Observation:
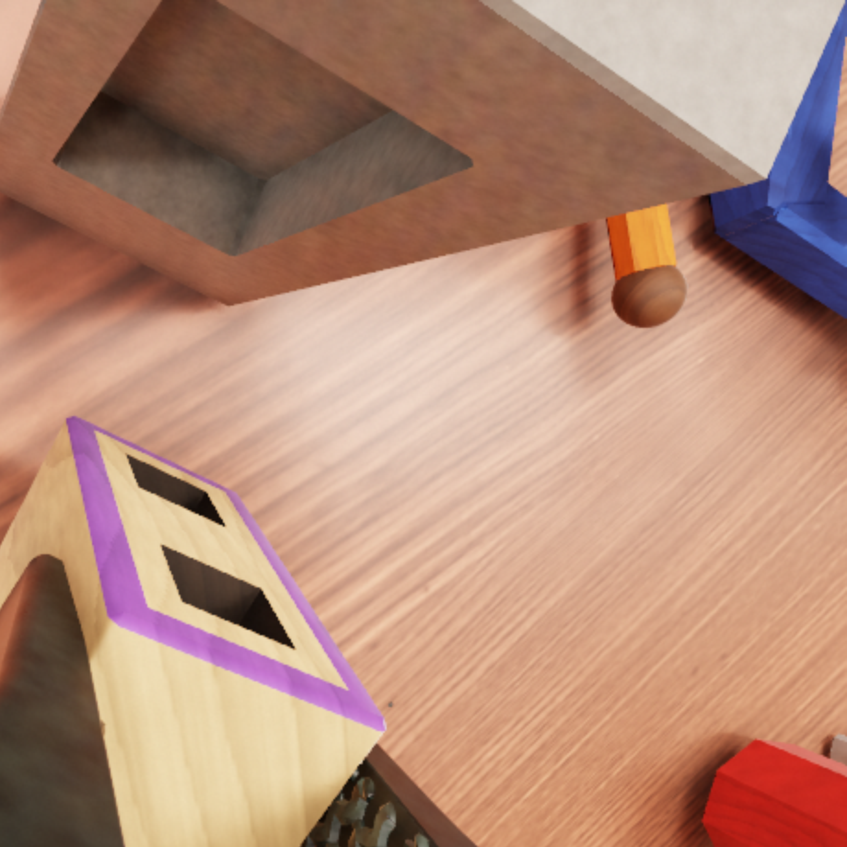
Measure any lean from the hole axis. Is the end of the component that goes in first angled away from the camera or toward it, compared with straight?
toward
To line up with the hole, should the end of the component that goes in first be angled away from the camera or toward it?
away
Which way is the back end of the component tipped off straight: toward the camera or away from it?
The back end is tipped away from the camera.
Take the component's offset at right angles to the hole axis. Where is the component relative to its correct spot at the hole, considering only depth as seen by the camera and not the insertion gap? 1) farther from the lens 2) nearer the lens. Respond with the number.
2
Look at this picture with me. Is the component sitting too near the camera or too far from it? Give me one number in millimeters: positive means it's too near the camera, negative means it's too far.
+0.9 mm
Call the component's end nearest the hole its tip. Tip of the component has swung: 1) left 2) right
2
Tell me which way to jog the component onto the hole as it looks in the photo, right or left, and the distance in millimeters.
Left, 15.6 millimeters
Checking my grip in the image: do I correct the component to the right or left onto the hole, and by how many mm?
Left, 15.6 mm
